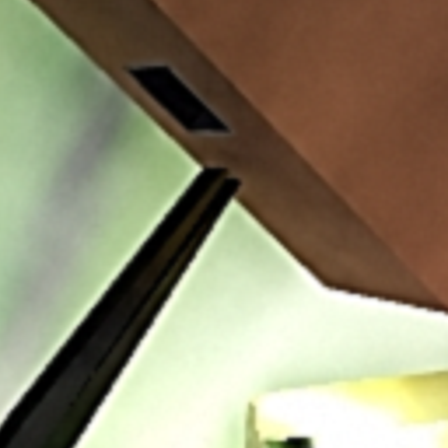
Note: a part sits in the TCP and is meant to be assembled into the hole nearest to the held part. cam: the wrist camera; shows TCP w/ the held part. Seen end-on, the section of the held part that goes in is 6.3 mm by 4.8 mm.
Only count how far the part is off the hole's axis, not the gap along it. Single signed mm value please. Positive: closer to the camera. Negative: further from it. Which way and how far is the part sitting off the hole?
-6
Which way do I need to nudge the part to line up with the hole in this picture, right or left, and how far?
Left, 9 mm
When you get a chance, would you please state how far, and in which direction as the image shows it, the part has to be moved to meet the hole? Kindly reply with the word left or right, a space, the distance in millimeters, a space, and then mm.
left 9 mm
